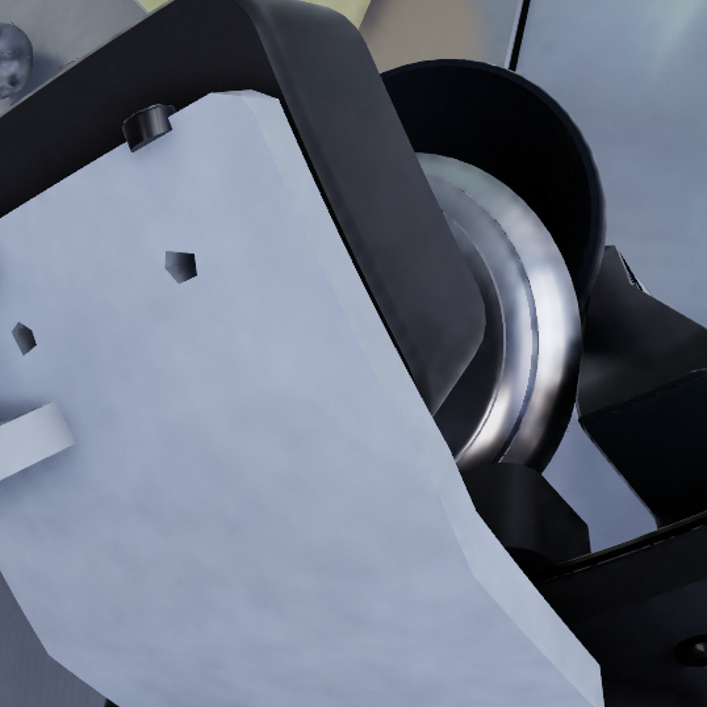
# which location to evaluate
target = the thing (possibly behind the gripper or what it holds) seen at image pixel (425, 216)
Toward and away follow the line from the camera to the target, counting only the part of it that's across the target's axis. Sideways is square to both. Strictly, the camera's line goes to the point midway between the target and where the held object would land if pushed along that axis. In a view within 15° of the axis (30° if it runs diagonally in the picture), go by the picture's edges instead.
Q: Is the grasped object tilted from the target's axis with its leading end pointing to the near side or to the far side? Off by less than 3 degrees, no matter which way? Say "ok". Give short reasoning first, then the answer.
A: Leading end at (390, 346)
10 mm back along its center line: (356, 341)
If it were straight, that would be at (365, 337)
The difference has a component of 6.1 px to the far side
At about 6.28 px/mm, that's 6.1 / 6.28 = 1.0 mm
Its rear end leans asin(1.0 / 10) = 6° that way, so its leading end points to the near side
Final answer: near side
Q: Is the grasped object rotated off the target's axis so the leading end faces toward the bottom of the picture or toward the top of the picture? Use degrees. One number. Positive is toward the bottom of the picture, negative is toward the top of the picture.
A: -7
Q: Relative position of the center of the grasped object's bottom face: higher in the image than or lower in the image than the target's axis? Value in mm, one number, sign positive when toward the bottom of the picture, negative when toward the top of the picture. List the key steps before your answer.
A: Leading end at (390, 346), target at (425, 216)
Gap along the axis ≈ 8.0 mm
Pushed straight on, it lands at (407, 353)
Its miss has a component of 126.4 px toward the bottom of the picture
Scale that way ≈ 5.85 px/mm
Offset = 126.4 / 5.85 = 21.6 mm
Final answer: 21.6
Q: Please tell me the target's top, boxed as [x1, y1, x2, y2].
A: [268, 55, 604, 395]
